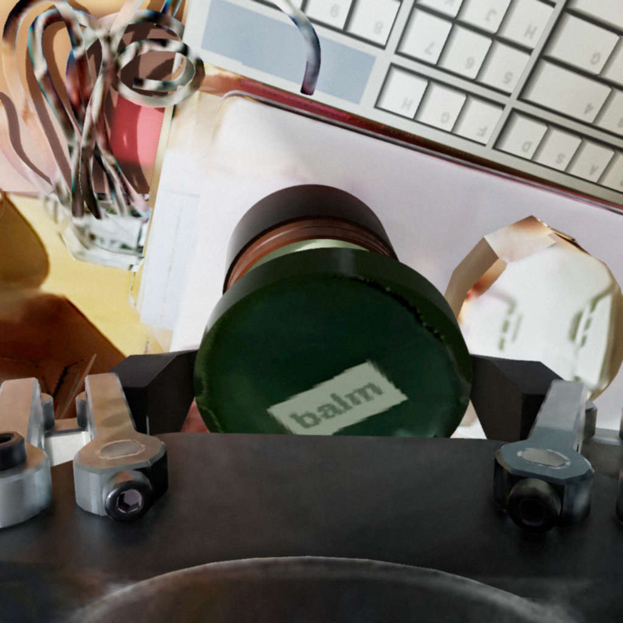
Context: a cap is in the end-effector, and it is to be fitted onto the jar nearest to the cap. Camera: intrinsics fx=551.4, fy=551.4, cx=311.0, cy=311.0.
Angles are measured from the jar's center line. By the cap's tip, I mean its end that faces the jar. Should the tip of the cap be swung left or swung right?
It should be swung left.
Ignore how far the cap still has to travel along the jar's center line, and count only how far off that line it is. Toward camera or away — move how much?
12 mm away from the camera.
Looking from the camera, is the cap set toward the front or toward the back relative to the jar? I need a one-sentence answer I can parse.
It is set toward the front.
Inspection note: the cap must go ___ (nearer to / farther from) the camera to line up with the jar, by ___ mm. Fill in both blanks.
Farther from, 12 mm
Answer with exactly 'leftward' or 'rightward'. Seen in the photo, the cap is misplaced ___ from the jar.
rightward
